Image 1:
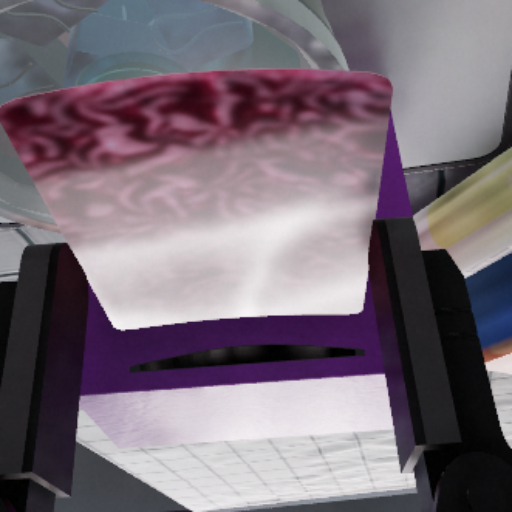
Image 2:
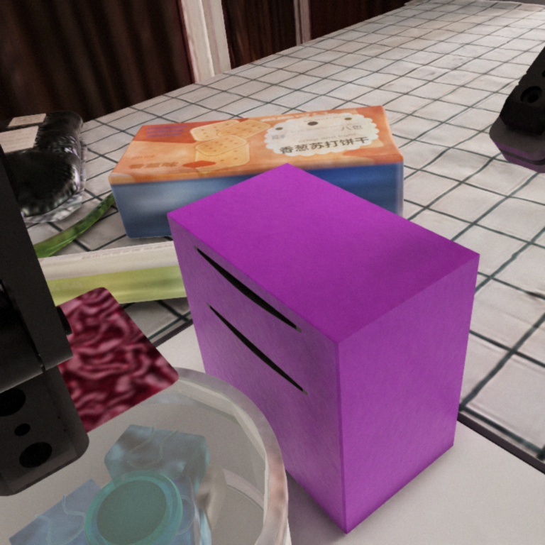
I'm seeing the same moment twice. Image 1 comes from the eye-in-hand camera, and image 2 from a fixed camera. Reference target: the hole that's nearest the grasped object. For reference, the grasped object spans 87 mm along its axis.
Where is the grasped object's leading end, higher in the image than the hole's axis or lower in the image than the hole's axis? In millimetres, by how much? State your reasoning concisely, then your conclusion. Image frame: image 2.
Leading end at (139, 328), hole at (242, 288)
Gap along the axis ≈ 36.4 mm
Pushed straight in, it lands at (239, 277)
Its miss has a component of 11.0 px up in the image
Scale that way ≈ 3.02 px/mm
Offset = 11.0 / 3.02 = 3.6 mm
Answer: 3.6 mm higher
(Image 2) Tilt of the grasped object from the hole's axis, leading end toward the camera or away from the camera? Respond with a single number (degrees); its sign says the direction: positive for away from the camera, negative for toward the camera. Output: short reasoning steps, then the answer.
If it were straight, the grasped object would be seen about 79° from end-on
It's seen about 80° from end-on
Its rear end leans 80 - 79 = 1° away from the camera, so its leading end points toward the camera
Answer: -1
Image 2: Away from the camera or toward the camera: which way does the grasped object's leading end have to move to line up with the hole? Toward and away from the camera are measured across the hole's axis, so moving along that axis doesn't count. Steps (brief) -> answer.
Image 2: leading end at (139, 328), hole at (242, 288)
Image 1: leading end at (238, 319), hole at (246, 354)
Let g be the gap along the axis, d the offset away from image 2's camera, and s the offset downward in image 2
s ≈ -3.6 mm
In image 2 it looks 33.0 mm out along the axis: 0.93 g + 0.38 d = 33.0
In image 1 it looks 0.1 mm across the axis (right is positive): 0.88 d - 0.48 s = 0.1
Solving: g = 36.2 mm, d = -1.8 mm
Answer: away
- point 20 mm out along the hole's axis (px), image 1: (240, 328)
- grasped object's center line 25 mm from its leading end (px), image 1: (229, 272)
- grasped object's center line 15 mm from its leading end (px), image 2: (92, 352)
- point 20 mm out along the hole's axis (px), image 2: (190, 315)
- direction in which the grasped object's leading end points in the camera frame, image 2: [0.80, -0.43, 0.41]
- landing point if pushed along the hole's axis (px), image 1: (250, 369)
